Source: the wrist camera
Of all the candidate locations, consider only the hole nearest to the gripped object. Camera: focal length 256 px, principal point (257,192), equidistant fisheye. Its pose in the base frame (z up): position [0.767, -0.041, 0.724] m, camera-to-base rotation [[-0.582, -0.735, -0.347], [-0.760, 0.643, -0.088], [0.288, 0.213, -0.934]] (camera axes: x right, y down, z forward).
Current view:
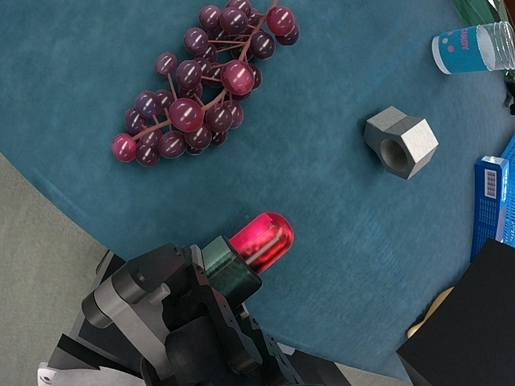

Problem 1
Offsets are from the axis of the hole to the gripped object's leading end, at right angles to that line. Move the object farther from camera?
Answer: Yes
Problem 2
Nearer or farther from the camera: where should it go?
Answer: farther
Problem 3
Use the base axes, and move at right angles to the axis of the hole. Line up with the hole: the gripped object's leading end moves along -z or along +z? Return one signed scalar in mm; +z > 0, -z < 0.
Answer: -4.7
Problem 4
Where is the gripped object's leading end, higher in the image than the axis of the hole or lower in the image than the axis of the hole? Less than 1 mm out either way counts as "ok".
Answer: Higher
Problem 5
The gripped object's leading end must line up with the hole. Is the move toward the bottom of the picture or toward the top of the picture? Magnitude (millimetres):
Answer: Down, 4.9 mm
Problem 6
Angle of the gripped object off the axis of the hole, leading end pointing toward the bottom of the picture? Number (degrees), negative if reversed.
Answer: -8
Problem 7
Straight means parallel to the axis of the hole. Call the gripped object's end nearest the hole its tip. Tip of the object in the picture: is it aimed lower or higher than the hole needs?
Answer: higher
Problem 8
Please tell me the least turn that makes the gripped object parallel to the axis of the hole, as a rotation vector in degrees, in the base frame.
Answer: [-4, 1, -7]
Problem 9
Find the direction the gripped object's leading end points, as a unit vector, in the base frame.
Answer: [-0.04, -1.00, -0.07]
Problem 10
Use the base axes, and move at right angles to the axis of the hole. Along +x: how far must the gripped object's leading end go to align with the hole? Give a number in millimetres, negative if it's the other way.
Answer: -8.1
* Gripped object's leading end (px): (286,221)
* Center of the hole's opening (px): (393,155)
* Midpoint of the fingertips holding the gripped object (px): (206,278)
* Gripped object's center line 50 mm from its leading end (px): (229,269)
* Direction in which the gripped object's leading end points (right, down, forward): [0.76, -0.63, 0.16]
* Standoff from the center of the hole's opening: 111.1 mm
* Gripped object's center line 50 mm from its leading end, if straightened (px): (223,260)
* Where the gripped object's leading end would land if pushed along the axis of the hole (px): (394,147)
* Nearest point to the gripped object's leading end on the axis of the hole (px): (288,228)
